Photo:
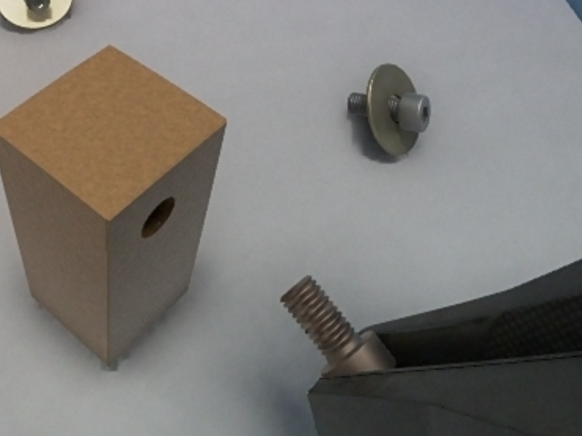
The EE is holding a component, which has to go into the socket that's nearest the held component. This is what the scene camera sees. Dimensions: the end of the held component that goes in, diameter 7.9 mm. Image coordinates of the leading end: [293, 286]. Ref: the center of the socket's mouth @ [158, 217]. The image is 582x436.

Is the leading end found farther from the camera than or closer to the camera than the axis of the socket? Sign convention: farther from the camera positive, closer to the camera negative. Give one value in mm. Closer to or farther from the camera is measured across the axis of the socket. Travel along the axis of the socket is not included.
-0.6

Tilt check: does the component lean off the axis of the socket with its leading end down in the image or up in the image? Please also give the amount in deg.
12° up

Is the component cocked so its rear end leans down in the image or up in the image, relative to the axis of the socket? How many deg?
12° down
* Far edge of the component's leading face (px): [293, 285]
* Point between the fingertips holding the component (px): [341, 381]
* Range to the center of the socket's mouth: 12.3 cm
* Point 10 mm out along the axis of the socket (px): [195, 247]
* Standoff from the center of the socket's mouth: 30.0 mm
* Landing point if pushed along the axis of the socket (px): [175, 193]
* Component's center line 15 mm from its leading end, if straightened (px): [354, 336]
